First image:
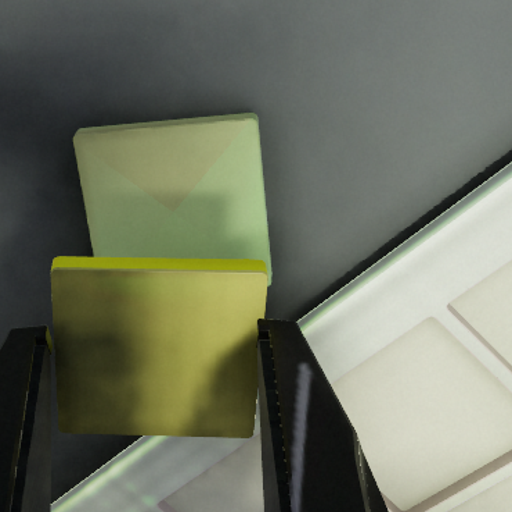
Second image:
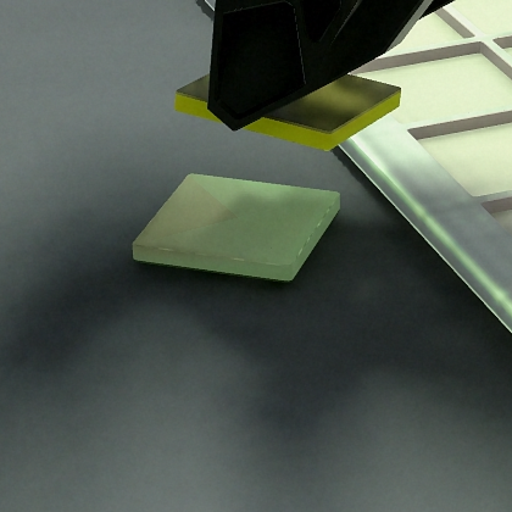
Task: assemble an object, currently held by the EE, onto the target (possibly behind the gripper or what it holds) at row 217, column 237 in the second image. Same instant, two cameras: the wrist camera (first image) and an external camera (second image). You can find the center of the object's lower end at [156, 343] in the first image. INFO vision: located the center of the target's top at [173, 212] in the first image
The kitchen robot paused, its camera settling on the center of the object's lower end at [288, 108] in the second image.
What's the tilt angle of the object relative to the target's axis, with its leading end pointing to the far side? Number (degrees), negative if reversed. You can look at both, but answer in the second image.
-5
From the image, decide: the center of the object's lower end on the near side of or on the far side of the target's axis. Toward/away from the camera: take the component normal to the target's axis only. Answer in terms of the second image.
Near side
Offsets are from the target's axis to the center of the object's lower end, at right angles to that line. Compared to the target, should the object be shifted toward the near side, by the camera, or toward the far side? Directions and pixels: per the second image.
Toward the far side, 3.9 mm.
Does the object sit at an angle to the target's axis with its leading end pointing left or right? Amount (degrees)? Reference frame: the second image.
Left, 7°
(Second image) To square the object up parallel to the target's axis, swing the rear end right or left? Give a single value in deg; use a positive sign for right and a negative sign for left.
-7
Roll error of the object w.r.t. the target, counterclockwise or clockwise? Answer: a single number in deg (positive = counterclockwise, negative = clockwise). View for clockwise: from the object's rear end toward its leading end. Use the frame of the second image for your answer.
-9
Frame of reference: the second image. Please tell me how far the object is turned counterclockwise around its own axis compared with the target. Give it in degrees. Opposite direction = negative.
-9
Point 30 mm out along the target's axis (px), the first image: [143, 318]
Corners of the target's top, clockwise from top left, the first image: [70, 134], [257, 117], [272, 287], [99, 295]
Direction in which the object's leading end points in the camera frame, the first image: [0.06, -0.50, 0.87]
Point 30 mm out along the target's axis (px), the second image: [231, 45]
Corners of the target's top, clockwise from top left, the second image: [188, 172], [341, 191], [291, 266], [129, 244]
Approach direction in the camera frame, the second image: [0.03, 0.88, 0.48]
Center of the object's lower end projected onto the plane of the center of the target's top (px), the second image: [291, 227]
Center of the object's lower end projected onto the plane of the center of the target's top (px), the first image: [175, 268]
